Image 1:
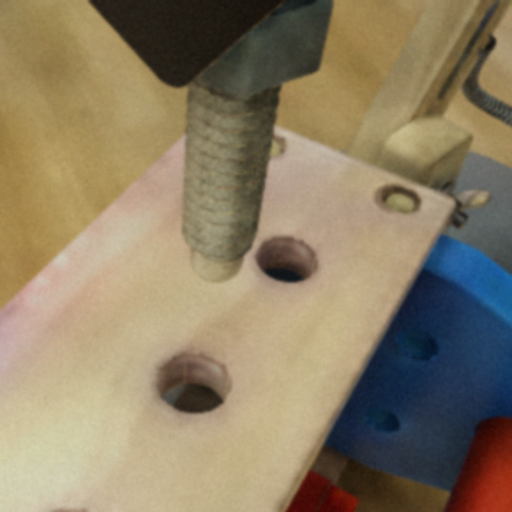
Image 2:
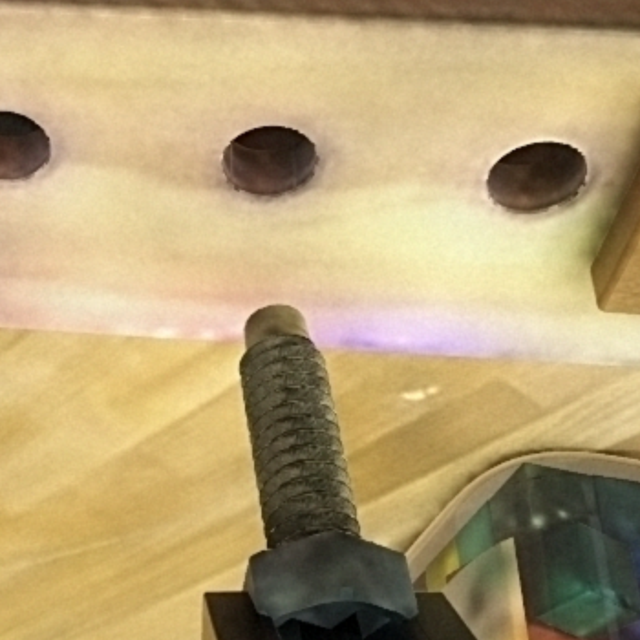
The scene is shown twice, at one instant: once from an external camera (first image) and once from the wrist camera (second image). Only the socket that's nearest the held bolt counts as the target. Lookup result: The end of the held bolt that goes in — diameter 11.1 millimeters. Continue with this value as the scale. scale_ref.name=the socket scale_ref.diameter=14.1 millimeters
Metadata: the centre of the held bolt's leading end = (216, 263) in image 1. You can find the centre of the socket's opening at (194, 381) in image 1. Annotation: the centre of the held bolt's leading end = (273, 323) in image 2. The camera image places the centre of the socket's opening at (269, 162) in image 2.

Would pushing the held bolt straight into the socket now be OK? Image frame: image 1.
No. Swing the held bolt's tail end 6.1 deg to the far side, pivoting on its leading end. Move the held bolt 2.0 mm left. Then slide it straight in.
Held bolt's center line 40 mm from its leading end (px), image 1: (238, 50)
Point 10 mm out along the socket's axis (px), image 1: (196, 351)
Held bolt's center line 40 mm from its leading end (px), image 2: (317, 565)
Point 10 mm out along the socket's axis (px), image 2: (270, 209)
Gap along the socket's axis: 34.1 mm
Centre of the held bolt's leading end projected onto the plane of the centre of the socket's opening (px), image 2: (267, 152)
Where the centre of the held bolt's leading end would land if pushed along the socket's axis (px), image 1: (204, 384)

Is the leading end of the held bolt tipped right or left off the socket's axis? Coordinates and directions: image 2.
Left

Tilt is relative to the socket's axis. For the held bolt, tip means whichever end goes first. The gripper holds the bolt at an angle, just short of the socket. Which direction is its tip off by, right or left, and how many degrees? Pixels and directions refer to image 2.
Left, 5.8 degrees
